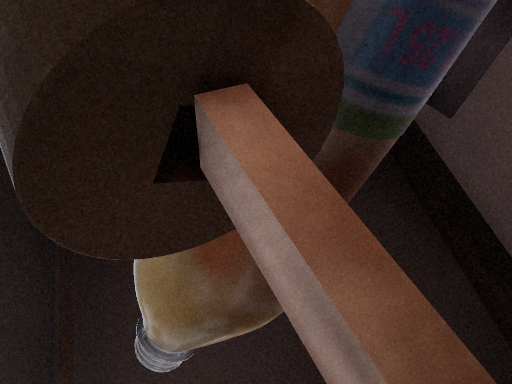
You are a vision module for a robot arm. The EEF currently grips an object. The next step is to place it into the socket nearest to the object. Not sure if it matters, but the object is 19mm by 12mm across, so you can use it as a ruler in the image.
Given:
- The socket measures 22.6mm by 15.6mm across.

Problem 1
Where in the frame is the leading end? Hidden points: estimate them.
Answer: x=223, y=126
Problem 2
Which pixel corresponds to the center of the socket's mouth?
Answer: x=196, y=145
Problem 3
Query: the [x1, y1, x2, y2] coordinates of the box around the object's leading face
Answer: [193, 83, 249, 167]
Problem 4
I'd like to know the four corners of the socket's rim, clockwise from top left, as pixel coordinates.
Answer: x=179, y=105, x=241, y=105, x=210, y=179, x=152, y=183
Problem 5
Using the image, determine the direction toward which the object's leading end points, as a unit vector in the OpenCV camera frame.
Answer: [-0.39, -0.58, 0.71]
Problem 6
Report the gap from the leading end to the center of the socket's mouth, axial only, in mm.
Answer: 3.0
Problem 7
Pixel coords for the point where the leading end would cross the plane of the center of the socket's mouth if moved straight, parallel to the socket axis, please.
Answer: x=217, y=118
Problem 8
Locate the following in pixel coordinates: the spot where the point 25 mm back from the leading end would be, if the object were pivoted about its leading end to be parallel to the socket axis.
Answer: x=276, y=206
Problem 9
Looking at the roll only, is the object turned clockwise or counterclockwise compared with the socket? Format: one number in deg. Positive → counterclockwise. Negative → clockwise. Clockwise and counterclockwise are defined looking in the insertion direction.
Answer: 19.2
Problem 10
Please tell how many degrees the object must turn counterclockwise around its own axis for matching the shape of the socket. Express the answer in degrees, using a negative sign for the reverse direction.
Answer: -19.2
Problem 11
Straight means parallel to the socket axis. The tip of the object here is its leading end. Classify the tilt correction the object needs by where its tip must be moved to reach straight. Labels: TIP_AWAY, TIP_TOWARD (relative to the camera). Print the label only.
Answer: TIP_TOWARD
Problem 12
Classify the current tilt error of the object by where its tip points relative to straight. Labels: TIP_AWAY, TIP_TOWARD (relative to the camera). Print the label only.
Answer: TIP_AWAY
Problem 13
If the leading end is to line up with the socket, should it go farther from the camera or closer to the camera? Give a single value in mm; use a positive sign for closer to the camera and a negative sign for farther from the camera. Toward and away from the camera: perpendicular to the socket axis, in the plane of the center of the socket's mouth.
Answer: -3.8
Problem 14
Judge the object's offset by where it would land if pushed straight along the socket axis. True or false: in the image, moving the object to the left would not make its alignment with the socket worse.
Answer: True
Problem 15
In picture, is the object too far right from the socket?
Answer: Yes
